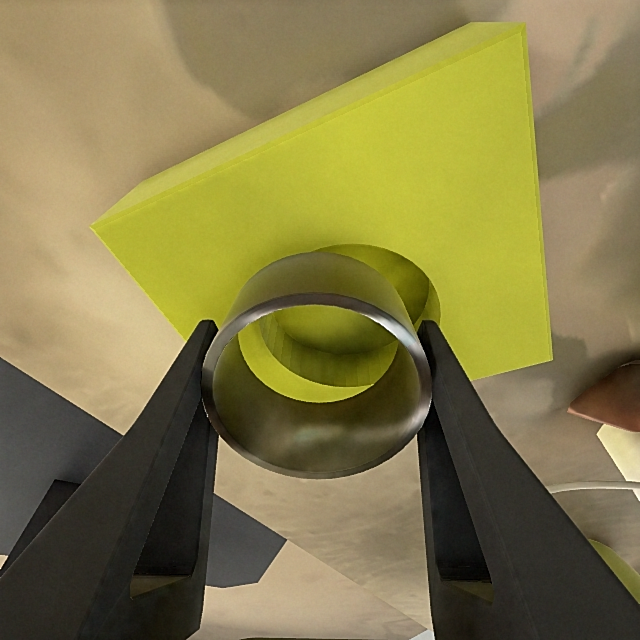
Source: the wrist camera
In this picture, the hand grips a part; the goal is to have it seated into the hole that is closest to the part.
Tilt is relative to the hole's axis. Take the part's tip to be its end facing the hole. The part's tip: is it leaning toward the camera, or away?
away
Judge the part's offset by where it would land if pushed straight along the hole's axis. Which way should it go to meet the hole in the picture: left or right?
Right
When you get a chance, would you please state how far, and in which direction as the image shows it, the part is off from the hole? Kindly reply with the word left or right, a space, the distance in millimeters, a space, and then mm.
left 9.7 mm
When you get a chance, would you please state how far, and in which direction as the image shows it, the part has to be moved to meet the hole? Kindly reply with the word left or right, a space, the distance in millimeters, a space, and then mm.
right 9.7 mm
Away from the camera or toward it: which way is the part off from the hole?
toward
